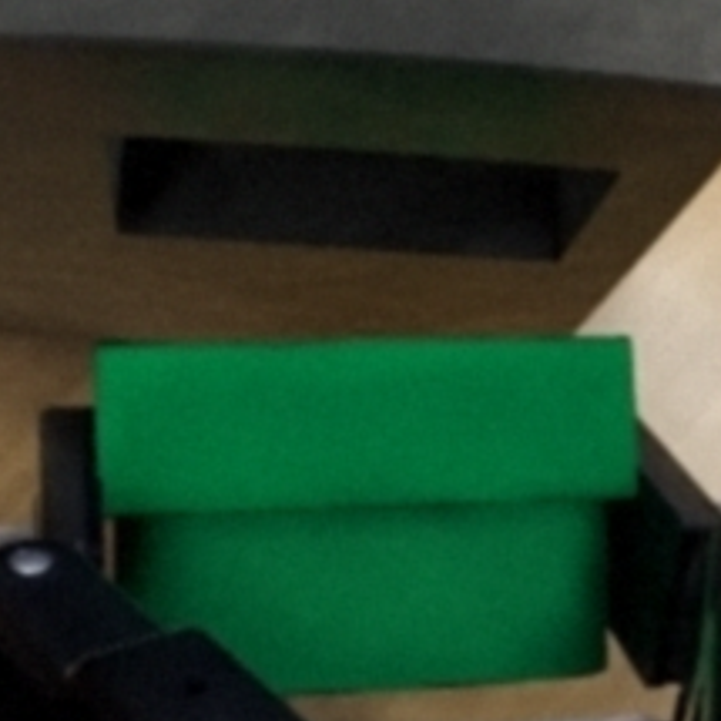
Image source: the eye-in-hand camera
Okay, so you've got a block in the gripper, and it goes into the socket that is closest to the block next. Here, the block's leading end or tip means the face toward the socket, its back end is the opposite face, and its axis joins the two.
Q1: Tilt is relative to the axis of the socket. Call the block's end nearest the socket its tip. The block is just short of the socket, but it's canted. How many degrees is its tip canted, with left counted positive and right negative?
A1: +4°

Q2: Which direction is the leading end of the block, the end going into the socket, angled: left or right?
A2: left

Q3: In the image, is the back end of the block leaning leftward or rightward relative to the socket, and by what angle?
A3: Rightward, 4°

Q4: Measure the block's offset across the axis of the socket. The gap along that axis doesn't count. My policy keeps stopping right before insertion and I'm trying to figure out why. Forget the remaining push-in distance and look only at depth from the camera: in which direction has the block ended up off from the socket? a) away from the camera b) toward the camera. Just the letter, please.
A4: b

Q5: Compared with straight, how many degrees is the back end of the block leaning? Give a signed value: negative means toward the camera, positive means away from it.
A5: +10°

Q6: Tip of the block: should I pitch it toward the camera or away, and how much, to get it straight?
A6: Away, 10°

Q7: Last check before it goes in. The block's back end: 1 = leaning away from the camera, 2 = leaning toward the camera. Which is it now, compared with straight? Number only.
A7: 1
